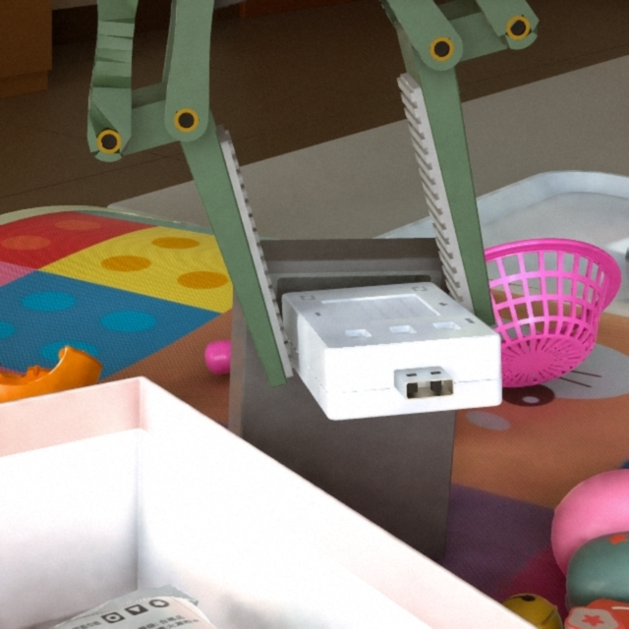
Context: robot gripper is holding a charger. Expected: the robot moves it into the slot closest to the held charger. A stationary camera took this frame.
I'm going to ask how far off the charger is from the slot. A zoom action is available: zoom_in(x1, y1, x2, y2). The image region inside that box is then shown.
zoom_in(160, 190, 510, 540)
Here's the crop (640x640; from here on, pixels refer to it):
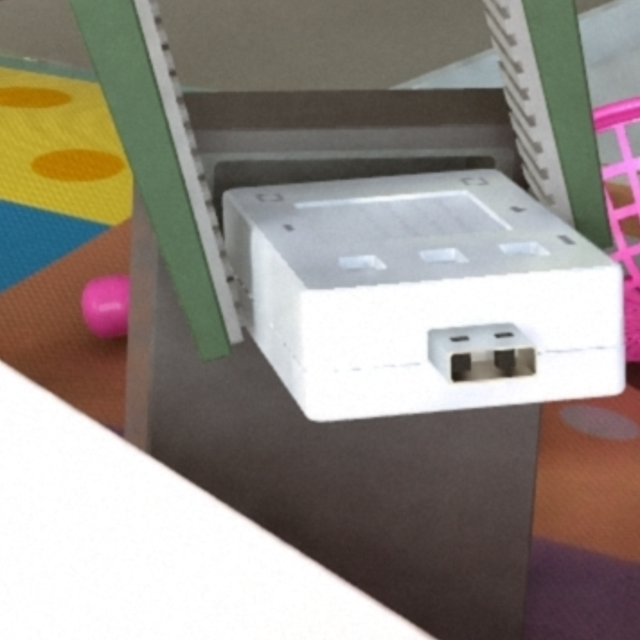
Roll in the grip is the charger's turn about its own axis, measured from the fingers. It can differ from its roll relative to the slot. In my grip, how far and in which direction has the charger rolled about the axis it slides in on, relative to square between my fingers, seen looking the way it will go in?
13° clockwise
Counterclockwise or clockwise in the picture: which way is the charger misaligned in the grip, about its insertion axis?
clockwise
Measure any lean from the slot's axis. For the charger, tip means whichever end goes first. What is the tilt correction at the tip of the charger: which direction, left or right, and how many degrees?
Left, 2°
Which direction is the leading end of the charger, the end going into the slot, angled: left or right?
right
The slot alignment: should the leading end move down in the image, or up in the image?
Up
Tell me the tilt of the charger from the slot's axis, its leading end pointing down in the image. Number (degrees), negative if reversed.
7
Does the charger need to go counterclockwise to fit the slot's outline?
No
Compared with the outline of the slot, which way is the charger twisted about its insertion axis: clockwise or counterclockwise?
It's twisted counterclockwise.
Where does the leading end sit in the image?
(362, 234)
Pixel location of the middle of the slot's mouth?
(353, 216)
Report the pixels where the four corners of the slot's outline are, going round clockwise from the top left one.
(214, 161), (495, 155), (487, 270), (209, 277)
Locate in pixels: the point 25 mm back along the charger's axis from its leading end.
(394, 268)
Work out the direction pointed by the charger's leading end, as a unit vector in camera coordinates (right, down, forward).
[-0.17, -0.20, 0.96]
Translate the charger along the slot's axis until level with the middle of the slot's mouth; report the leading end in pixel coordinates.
(356, 226)
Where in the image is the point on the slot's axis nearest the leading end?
(358, 224)
